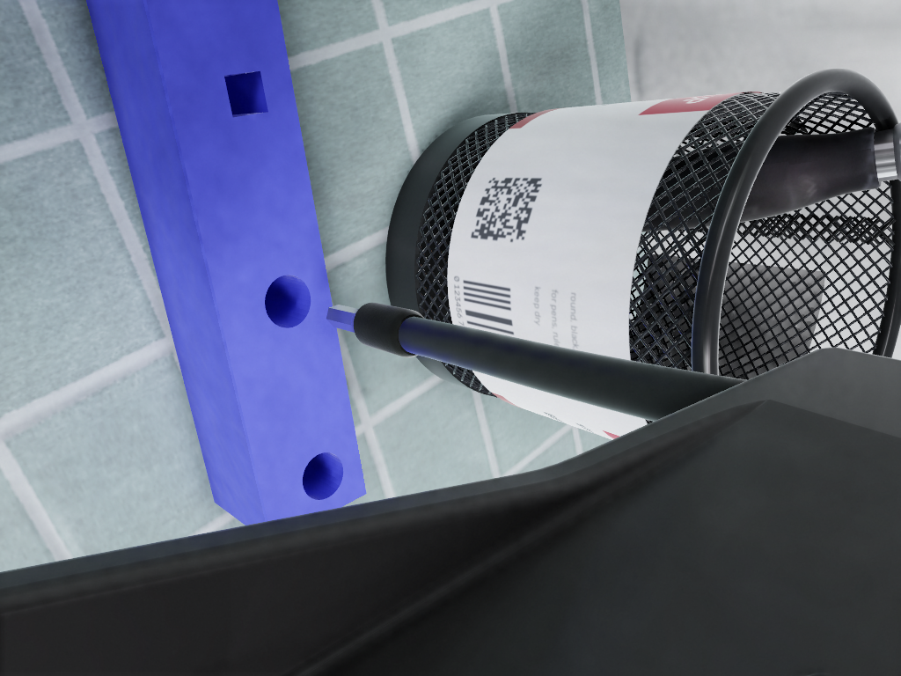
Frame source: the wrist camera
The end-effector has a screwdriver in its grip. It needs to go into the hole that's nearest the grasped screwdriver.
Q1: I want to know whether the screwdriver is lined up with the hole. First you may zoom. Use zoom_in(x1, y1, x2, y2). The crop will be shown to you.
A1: zoom_in(170, 250, 450, 530)
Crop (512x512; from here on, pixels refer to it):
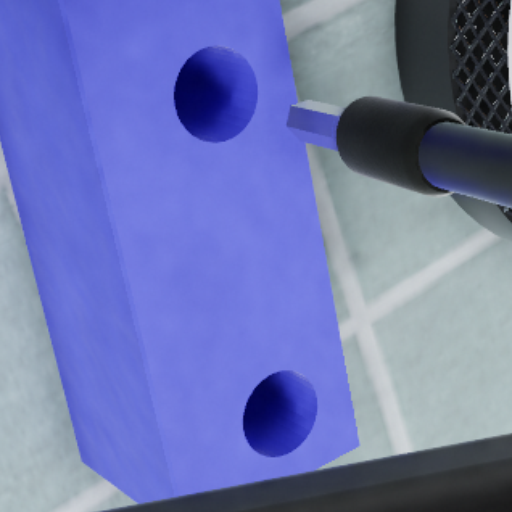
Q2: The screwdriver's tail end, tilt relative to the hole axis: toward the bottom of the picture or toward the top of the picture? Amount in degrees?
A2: up, 1 degree
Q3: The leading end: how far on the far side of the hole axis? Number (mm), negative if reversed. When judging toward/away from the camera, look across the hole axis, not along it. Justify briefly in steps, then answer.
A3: Leading end at x=301, y=119, hole at x=216, y=94
Gap along the axis ≈ 9.4 mm
Pushed straight in, it lands at x=254, y=106
Its miss has a component of 40.0 px to the far side
Scale that way ≈ 7.79 px/mm
Offset = 40.0 / 7.79 = 5.1 mm
=> 5.1
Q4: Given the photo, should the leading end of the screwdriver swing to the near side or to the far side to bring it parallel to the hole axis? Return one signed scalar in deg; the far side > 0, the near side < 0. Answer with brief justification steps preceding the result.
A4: If it were straight, the screwdriver would be seen about 35° from end-on
It's seen about 25° from end-on
Its tail end leans 35 - 25 = 10° to the near side, so its leading end points to the far side
=> -10
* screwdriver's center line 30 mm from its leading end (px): x=440, y=150
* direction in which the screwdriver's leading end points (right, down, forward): [-0.54, -0.12, 0.83]
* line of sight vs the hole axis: 31 degrees
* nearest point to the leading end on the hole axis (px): x=262, y=107
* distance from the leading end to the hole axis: 5.1 mm
